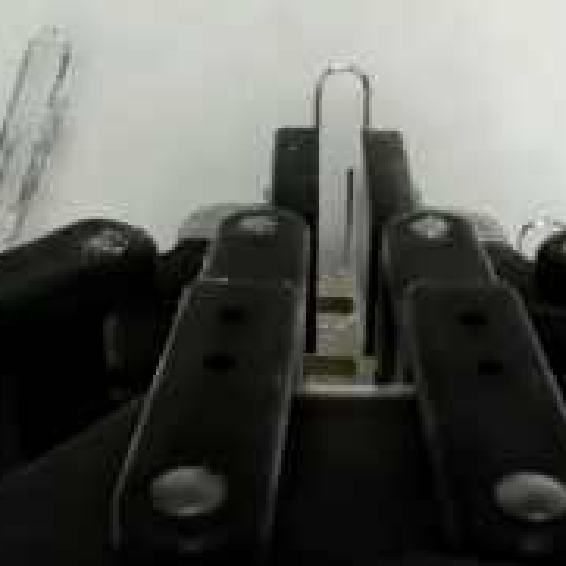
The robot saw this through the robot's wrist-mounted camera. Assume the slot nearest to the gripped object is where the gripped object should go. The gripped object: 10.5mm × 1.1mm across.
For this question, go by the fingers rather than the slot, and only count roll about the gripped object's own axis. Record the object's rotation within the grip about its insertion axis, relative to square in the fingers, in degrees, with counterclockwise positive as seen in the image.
+11°
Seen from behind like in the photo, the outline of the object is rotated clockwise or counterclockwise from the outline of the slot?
counterclockwise
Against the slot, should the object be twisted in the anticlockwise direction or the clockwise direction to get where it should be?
clockwise
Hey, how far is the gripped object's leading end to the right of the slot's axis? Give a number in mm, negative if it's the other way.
2.2
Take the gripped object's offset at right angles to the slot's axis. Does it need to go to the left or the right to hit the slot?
left
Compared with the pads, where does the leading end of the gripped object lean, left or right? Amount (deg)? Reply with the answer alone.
0°
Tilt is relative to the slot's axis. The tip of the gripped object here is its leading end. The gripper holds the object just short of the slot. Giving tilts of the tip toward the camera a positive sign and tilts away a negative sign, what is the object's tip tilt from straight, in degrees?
+6°
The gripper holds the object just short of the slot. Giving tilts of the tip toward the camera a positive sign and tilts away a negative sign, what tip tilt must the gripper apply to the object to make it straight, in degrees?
-6°
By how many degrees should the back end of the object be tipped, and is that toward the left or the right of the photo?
4°, toward the right.
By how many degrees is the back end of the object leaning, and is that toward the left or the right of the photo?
4°, toward the left.
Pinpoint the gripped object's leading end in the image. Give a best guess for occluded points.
[332, 332]
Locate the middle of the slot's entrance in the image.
[316, 365]
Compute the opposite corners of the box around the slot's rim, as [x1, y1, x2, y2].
[272, 353, 359, 378]
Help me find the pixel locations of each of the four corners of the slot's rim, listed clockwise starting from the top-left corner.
[273, 353], [358, 357], [359, 378], [272, 373]
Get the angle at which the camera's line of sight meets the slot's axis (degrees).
51°
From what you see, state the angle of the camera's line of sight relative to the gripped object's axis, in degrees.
59°
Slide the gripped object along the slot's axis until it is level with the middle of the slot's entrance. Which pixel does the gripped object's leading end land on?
[329, 364]
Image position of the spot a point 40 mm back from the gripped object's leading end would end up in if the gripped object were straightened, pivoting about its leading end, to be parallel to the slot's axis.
[355, 130]
